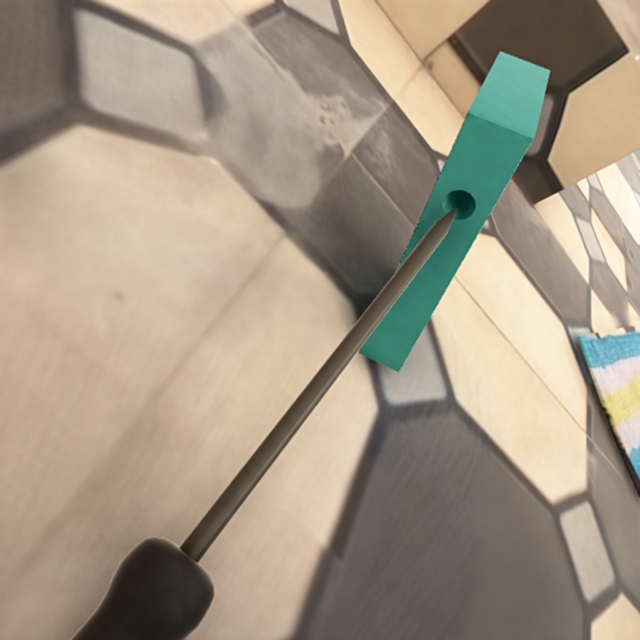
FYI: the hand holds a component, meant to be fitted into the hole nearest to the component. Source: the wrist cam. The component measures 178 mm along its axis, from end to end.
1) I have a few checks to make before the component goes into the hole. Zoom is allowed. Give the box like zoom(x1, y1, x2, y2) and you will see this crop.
zoom(390, 190, 510, 310)
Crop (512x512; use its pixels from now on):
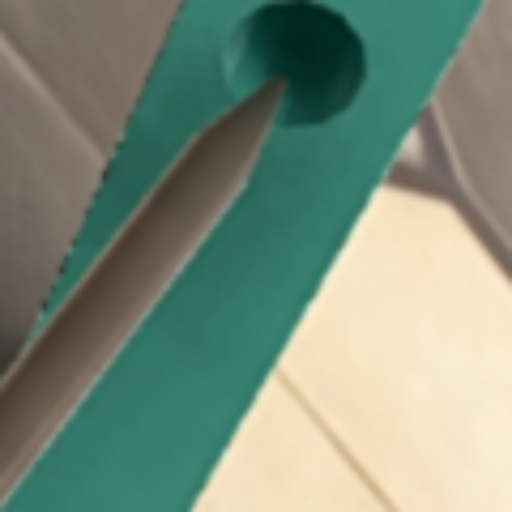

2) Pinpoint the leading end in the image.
(279, 82)

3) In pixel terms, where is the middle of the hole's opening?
(293, 64)

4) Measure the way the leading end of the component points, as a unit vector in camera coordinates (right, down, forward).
[0.58, -0.70, 0.42]

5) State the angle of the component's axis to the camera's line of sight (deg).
46

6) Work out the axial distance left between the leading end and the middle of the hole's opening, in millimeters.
3.6

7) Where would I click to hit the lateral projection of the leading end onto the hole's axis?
(283, 90)

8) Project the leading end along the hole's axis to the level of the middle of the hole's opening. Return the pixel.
(290, 56)

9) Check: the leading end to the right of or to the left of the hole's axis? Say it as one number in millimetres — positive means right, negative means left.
-0.4

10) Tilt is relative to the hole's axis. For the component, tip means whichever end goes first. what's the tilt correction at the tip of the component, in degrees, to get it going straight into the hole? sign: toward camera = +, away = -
-15°

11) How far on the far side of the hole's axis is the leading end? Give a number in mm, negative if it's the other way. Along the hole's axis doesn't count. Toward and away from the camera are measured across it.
-0.5

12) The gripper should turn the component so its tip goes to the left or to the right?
So the tip goes to the left.
